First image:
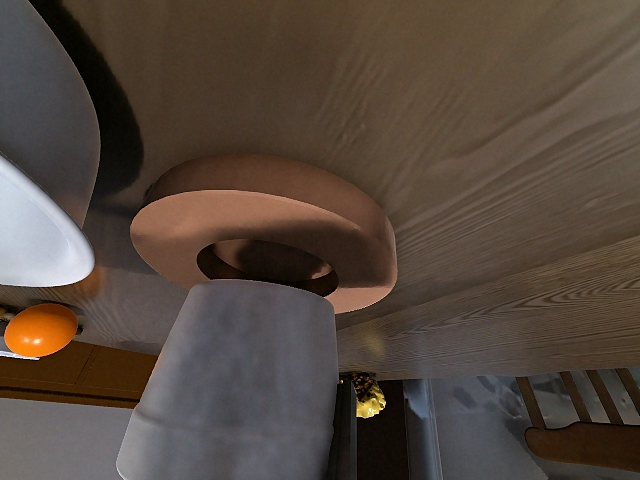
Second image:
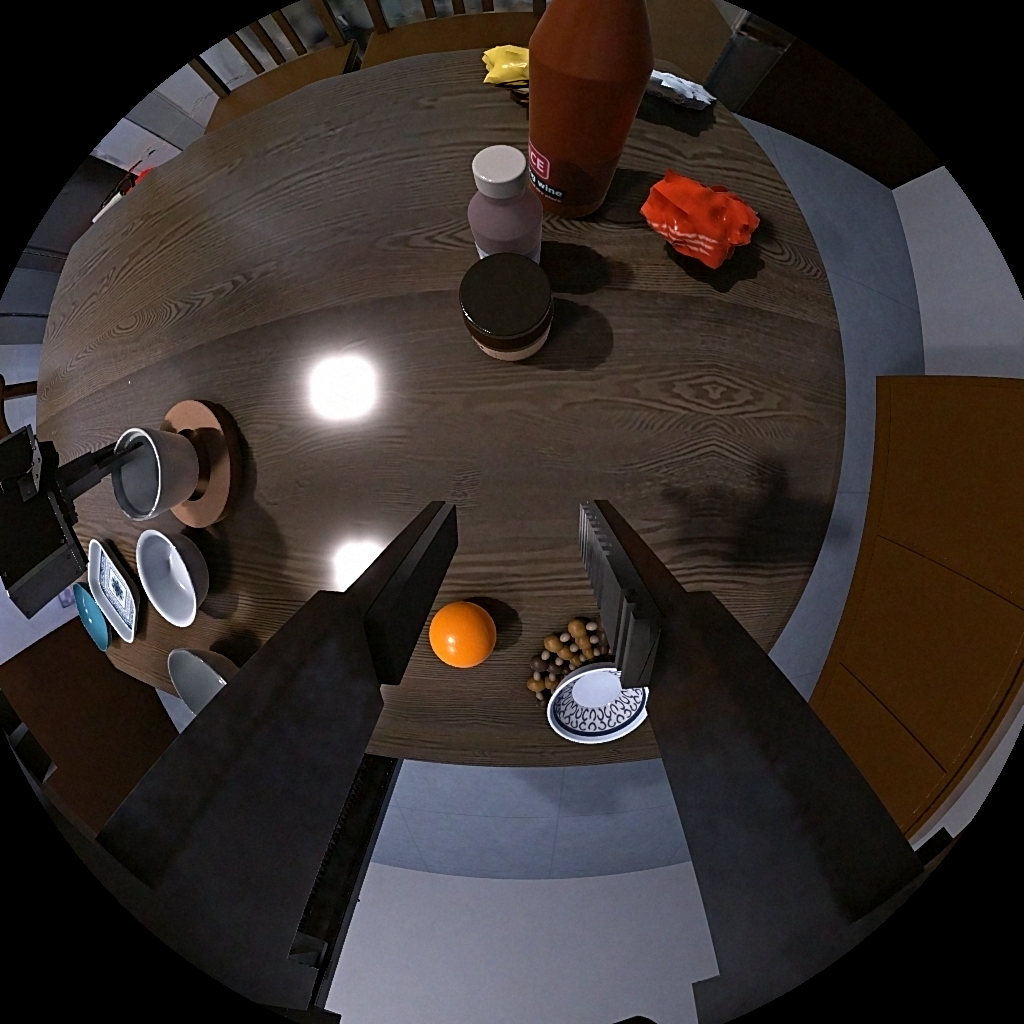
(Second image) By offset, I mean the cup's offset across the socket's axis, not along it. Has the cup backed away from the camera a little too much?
Yes
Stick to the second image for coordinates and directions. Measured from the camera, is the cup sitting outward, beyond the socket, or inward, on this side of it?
Outward
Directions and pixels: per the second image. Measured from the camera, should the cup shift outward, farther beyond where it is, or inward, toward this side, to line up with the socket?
Inward
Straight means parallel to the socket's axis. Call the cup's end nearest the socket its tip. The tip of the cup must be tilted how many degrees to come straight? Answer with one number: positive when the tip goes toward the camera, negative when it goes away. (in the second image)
+8°
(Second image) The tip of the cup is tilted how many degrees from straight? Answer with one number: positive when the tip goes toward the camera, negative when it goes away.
-8°
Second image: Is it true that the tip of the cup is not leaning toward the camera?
Yes
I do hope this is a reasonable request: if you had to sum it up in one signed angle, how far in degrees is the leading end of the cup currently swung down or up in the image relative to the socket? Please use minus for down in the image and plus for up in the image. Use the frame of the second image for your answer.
-3°
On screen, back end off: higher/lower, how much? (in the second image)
Higher, 3°
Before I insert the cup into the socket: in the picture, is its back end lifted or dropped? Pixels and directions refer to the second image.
Lifted
